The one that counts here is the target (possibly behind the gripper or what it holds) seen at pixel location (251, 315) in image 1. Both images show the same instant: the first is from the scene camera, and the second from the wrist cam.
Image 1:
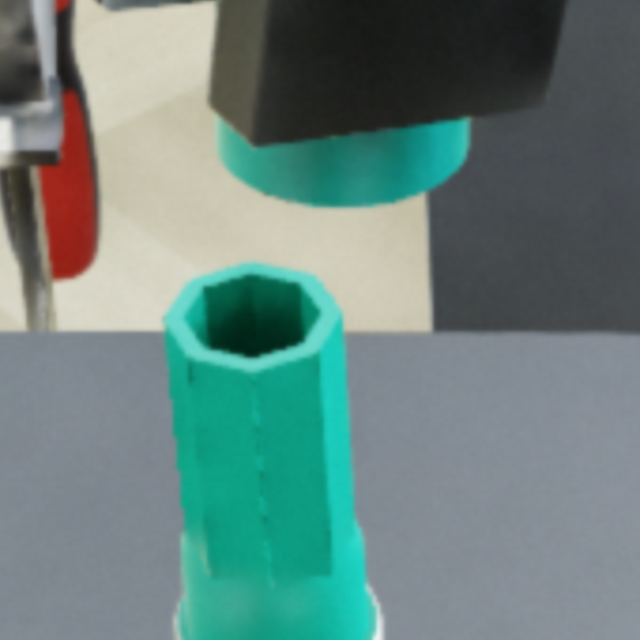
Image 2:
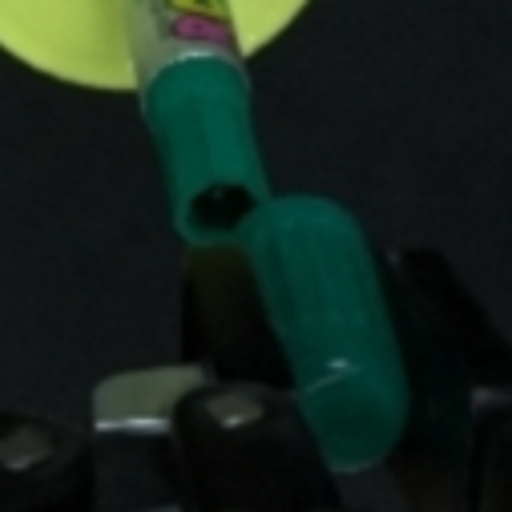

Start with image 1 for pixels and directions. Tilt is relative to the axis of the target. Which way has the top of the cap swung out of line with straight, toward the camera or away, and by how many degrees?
Away from the camera, 3°
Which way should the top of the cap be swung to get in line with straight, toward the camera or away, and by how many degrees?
Toward the camera, 3°
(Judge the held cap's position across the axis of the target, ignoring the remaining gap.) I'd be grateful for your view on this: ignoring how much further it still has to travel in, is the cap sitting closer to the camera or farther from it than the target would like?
closer
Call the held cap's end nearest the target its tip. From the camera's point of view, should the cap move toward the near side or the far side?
Toward the far side.
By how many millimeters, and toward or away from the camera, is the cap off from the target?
2.9 mm toward the camera.
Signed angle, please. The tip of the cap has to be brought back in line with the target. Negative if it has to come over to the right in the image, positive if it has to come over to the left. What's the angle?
-3°
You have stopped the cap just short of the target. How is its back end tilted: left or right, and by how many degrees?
Right, 3°
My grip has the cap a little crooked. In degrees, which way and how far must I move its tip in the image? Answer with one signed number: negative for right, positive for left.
-3°
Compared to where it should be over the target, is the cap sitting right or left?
right
